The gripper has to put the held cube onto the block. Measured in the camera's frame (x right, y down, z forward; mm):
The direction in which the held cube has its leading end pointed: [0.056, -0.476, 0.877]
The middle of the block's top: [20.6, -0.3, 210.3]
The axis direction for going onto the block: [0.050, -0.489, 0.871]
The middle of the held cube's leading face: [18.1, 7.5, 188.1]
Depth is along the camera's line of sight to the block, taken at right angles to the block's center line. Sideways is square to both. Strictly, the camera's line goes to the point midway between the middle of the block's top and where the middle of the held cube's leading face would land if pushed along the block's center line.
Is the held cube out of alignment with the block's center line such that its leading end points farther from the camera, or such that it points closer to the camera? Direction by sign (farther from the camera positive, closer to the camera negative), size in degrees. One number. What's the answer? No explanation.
1
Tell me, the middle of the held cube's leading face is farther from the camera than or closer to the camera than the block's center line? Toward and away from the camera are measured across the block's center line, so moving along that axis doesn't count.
Closer
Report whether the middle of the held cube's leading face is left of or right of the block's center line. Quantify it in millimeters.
Left, 0.8 mm
